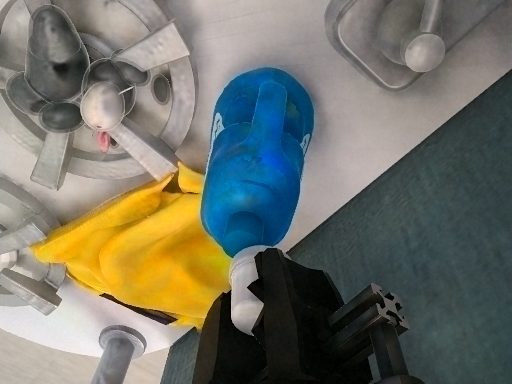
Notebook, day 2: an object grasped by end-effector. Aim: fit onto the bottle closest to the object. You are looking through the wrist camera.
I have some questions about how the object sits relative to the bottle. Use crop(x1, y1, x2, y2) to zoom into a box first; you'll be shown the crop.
crop(180, 210, 310, 340)
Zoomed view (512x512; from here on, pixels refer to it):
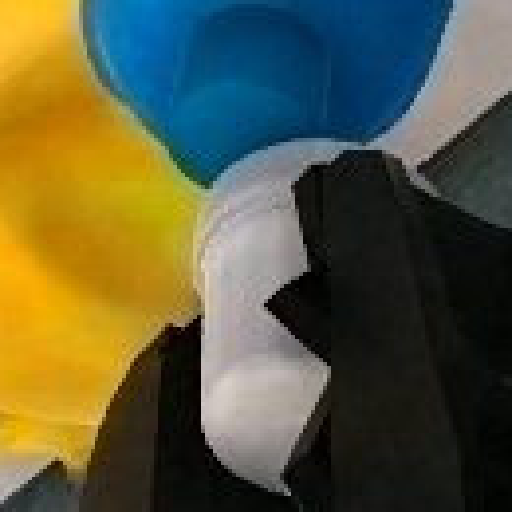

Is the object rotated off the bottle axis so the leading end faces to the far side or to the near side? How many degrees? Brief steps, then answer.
Leading end at (324, 234)
20 mm back along its center line: (312, 394)
If it were straight, that would be at (308, 395)
The difference has a component of 1.2 px to the near side
At about 7.74 px/mm, that's 1.2 / 7.74 = 0.2 mm
Its back end leans asin(0.2 / 20) = 1° that way, so its leading end points to the far side
Answer: far side, 1°

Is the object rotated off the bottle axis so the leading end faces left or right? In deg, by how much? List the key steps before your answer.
Leading end at (324, 234)
20 mm back along its center line: (312, 394)
If it were straight, that would be at (308, 395)
The difference has a component of 3.7 px right
At about 11.45 px/mm, that's 3.7 / 11.45 = 0.3 mm
Its back end leans asin(0.3 / 20) = 1° that way, so its leading end points left
Answer: left, 1°

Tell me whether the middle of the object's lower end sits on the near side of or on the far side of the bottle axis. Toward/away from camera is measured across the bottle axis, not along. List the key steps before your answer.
Leading end at (324, 234), bottle at (242, 143)
Gap along the axis ≈ 3.9 mm
Pushed straight on, it lands at (327, 206)
Its miss has a component of 50.9 px to the far side
Scale that way ≈ 7.63 px/mm
Offset = 50.9 / 7.63 = 6.7 mm
Answer: far side
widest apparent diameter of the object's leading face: 257 px
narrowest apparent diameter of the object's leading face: 187 px
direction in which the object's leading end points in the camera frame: [0.07, -0.55, 0.83]
